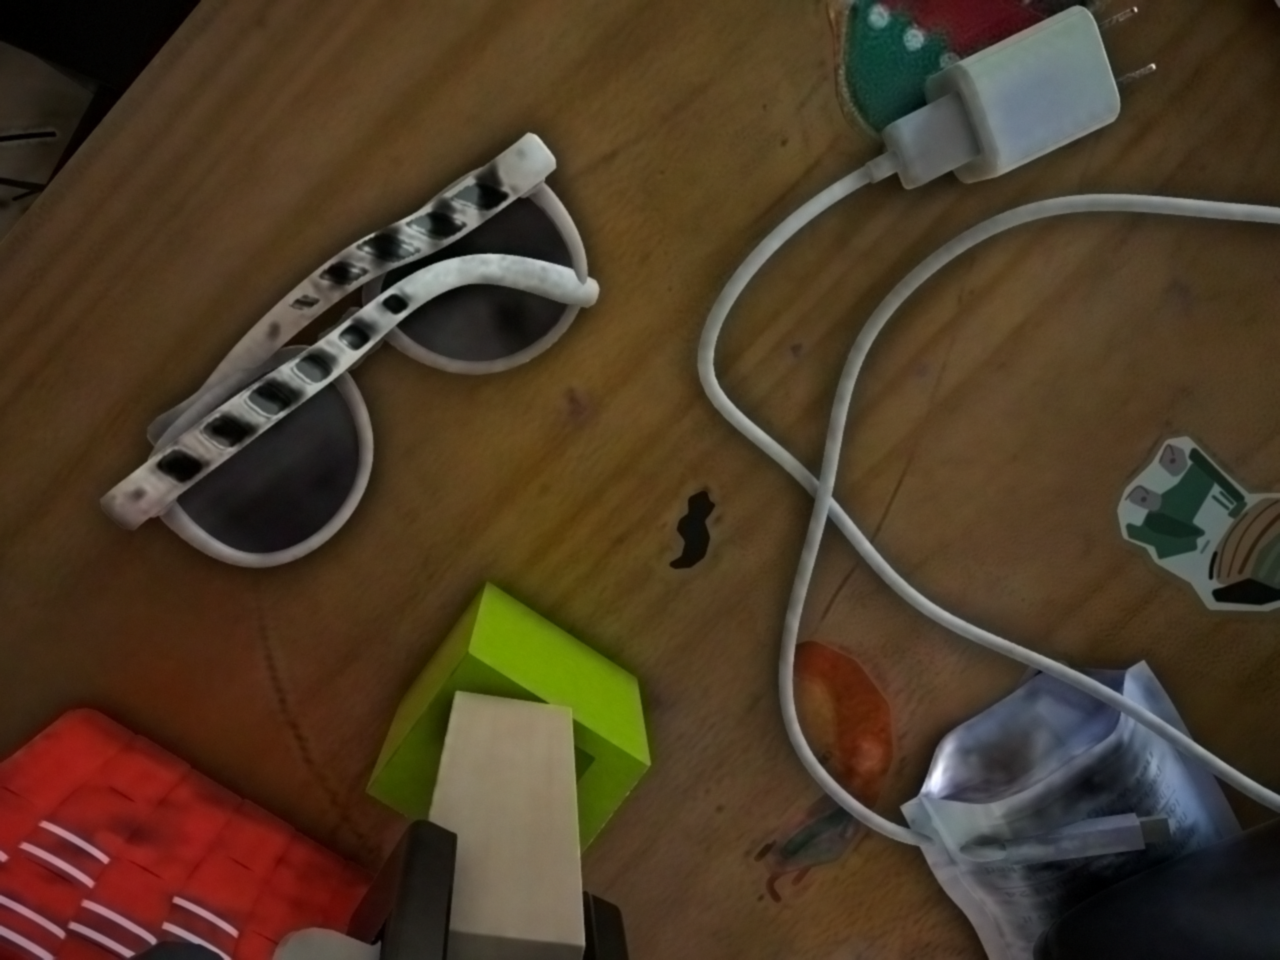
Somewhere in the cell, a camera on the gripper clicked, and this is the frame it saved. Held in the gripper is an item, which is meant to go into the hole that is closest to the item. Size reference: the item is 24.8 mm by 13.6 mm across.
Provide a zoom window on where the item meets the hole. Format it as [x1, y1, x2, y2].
[290, 430, 820, 960]
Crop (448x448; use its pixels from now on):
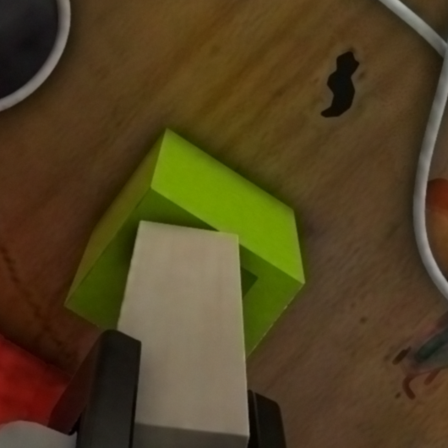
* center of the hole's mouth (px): (199, 273)
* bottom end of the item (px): (184, 251)
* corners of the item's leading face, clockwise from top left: (139, 219), (238, 233), (228, 282), (131, 269)
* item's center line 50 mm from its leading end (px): (174, 372)
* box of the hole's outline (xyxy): [138, 223, 258, 322]
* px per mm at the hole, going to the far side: 3.6

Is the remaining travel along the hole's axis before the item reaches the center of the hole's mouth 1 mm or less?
yes
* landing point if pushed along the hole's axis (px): (184, 250)

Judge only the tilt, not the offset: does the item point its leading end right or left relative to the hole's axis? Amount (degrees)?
left, 1 deg

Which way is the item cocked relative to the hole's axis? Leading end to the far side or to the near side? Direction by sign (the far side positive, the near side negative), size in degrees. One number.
0

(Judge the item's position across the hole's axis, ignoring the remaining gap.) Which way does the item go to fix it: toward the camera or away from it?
Away from the camera, 6.0 mm.

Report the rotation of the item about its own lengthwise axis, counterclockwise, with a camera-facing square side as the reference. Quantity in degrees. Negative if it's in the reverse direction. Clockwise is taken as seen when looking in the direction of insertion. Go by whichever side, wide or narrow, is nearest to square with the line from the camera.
-6

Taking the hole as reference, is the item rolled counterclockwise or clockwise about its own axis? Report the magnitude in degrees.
counterclockwise, 24 deg

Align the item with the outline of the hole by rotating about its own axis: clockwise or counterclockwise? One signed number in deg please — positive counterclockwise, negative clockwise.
-24
